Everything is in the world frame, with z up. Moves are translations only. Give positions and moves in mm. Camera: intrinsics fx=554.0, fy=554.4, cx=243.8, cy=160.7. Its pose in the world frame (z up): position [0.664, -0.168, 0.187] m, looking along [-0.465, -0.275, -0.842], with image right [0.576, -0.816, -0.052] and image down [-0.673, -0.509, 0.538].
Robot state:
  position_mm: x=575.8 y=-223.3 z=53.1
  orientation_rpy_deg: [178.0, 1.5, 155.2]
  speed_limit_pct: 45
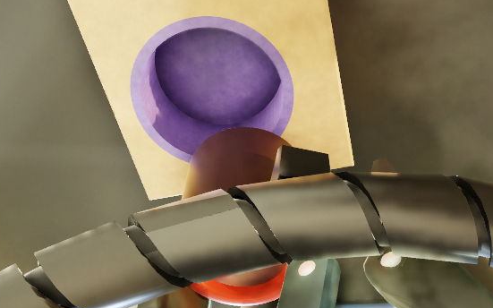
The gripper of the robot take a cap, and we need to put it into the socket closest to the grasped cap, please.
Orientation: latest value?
[178.0, 1.5, 155.2]
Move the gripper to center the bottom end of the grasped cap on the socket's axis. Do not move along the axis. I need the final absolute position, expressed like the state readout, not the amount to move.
x=592.8 y=-198.0 z=53.1
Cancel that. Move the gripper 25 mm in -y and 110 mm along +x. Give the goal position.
x=685.8 y=-248.3 z=53.1
